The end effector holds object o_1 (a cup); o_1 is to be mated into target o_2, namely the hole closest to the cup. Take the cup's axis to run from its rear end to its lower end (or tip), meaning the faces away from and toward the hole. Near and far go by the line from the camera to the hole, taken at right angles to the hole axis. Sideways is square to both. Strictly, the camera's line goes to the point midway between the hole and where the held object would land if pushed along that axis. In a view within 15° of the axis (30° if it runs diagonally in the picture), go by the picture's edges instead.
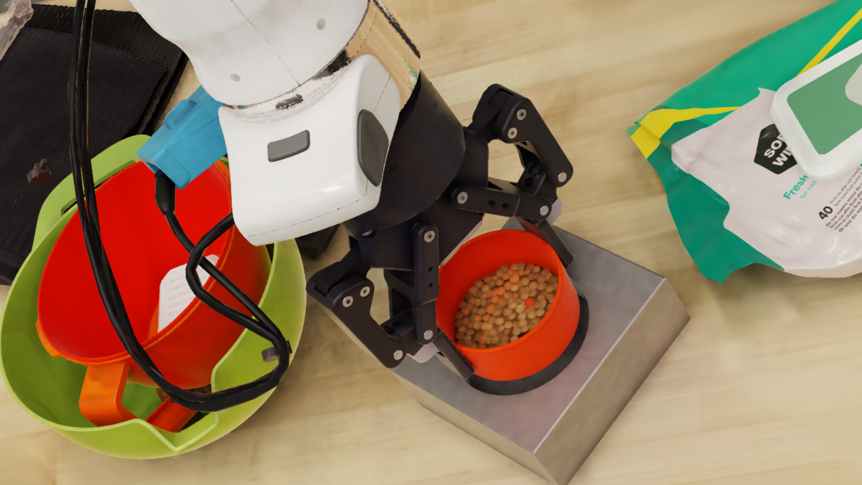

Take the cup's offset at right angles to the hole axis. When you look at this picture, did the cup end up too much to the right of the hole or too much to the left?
right
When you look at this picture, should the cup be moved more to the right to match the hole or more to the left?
left
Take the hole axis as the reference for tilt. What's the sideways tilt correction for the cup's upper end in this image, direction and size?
Left, 1.9°
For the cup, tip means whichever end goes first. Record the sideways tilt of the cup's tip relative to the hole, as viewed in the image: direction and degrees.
Left, 1.9°
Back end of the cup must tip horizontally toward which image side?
Left
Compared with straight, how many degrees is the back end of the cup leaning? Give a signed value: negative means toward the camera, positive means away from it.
-3.4°
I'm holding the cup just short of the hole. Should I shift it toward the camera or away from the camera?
I should shift it toward the camera.
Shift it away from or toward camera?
Toward
